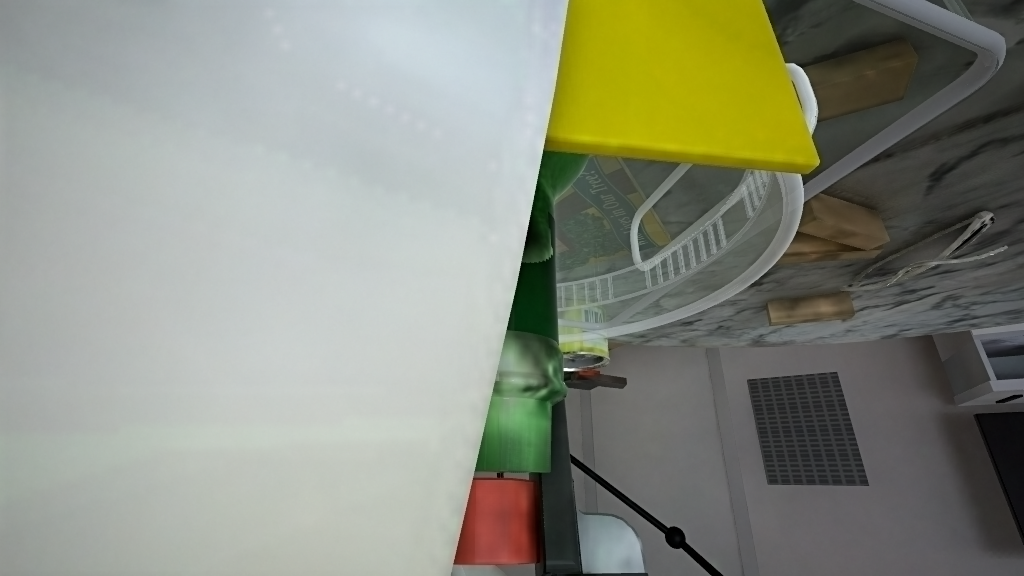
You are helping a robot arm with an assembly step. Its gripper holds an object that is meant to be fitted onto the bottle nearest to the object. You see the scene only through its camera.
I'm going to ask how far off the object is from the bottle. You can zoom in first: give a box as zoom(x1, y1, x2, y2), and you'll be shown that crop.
zoom(380, 346, 610, 576)
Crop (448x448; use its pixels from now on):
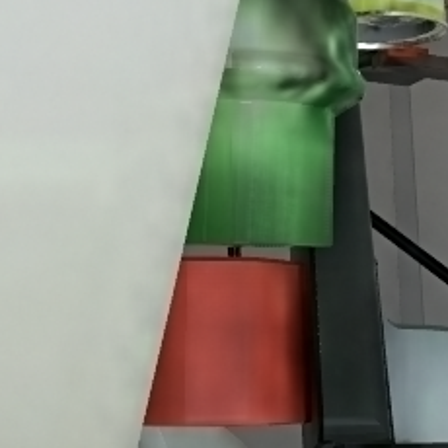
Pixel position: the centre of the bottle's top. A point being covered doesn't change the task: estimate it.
(233, 246)
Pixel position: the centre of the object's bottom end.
(207, 268)
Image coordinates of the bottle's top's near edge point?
(235, 244)
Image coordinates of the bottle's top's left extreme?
(132, 245)
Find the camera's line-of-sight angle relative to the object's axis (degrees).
84 deg
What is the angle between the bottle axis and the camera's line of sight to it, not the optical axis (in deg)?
89 deg
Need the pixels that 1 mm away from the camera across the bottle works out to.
0.2
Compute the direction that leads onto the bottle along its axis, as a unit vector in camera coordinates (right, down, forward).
[0.01, -0.92, 0.39]
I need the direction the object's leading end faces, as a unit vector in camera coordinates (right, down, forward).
[-0.01, -0.87, 0.49]
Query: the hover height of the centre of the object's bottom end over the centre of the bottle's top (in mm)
2.2 mm
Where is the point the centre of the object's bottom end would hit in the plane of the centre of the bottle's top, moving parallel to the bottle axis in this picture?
(208, 246)
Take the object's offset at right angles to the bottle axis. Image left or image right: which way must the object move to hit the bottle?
Image right
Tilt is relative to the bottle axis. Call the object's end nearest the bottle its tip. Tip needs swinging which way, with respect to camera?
Toward the camera.
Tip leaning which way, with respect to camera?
Away from the camera.
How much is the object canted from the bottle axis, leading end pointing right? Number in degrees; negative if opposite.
-1
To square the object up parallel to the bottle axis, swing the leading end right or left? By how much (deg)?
right, 1 deg
